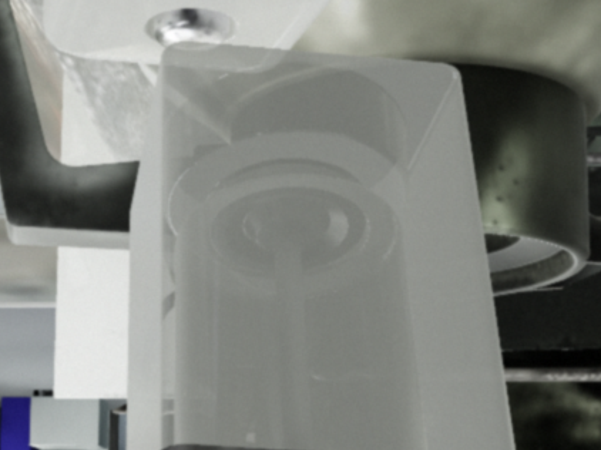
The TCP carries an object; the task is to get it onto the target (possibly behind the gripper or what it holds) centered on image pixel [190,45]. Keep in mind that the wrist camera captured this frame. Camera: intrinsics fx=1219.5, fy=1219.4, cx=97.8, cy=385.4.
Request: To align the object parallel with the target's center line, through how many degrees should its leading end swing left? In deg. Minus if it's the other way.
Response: -2
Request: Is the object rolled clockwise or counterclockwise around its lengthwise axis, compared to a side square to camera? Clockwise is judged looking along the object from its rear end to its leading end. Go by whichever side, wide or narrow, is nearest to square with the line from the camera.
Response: Clockwise
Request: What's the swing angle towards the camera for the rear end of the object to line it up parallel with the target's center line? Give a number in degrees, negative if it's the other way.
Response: -21
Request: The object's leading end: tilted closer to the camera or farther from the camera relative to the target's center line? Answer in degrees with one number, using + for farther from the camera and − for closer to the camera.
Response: 21
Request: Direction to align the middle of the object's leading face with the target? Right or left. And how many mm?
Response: Left, 15.7 mm
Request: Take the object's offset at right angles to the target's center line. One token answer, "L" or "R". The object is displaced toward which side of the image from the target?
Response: R
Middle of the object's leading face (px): (281,146)
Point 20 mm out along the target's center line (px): (188,157)
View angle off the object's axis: 51°
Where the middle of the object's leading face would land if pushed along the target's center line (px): (282,43)
